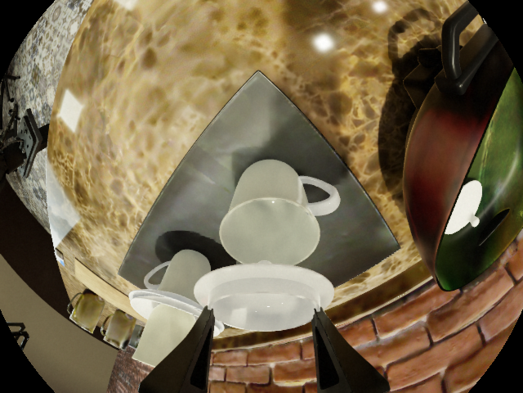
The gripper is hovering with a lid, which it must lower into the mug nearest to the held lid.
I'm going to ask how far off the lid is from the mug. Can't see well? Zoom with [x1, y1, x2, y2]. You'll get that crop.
[150, 160, 340, 350]
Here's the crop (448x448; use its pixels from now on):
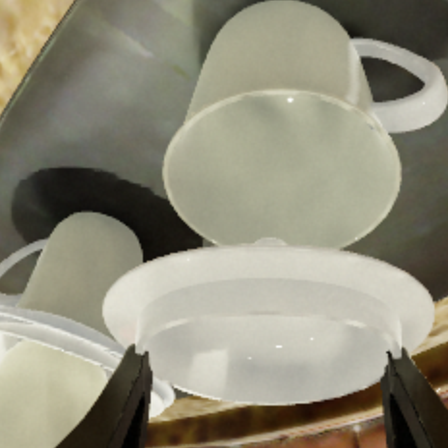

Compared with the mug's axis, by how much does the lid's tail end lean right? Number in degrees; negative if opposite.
1.2

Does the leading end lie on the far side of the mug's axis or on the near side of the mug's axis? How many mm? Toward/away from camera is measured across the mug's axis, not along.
far side, 6.3 mm

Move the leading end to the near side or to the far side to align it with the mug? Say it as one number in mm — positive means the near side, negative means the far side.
6.3

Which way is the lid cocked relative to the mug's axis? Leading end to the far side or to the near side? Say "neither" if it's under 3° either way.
neither
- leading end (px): x=270, y=243
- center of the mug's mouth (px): x=281, y=190
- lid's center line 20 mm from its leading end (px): x=269, y=293
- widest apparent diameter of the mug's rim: 227 px
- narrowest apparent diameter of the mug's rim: 160 px
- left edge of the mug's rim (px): x=168, y=185
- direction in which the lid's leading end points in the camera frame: [0.02, -0.56, 0.83]
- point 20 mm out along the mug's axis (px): x=281, y=233

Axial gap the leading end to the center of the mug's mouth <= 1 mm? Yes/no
no
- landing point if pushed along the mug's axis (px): x=271, y=201
